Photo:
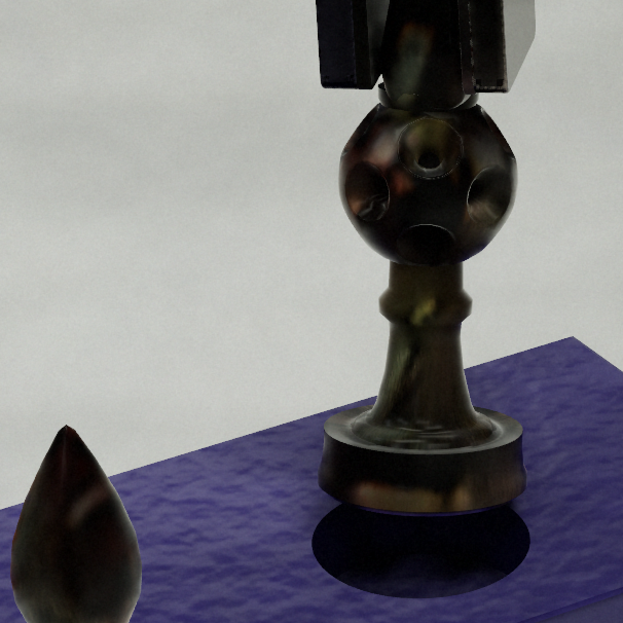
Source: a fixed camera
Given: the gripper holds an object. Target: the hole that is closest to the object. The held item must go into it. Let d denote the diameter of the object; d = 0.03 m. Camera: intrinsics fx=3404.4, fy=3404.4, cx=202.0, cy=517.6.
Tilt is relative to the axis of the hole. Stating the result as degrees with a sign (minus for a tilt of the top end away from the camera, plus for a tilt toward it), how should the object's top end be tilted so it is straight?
+14°

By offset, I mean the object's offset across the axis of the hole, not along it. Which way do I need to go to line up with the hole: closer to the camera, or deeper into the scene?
Closer to the camera.

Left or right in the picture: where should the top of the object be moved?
Left

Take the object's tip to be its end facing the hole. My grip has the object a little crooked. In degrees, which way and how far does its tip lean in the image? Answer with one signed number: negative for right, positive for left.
2°
